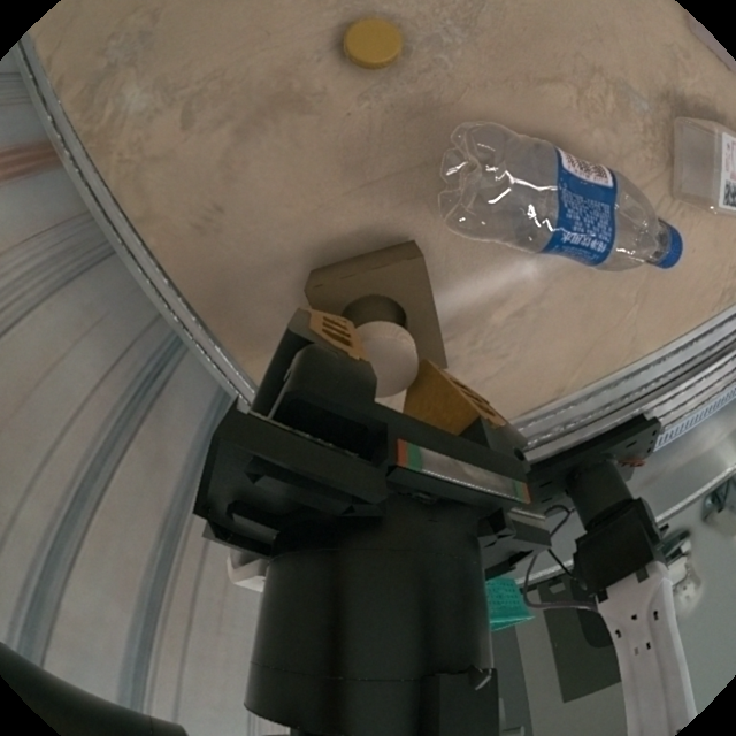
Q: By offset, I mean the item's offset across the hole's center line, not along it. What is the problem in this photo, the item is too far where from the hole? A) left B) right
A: B

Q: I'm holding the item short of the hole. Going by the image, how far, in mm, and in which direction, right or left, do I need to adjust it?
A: 1.5 mm, left

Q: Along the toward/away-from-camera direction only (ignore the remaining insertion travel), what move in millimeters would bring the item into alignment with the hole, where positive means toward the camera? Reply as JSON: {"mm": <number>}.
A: {"mm": 4.5}

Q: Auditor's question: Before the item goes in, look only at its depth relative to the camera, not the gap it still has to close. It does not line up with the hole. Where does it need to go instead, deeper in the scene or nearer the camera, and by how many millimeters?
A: Nearer the camera, 4.5 mm
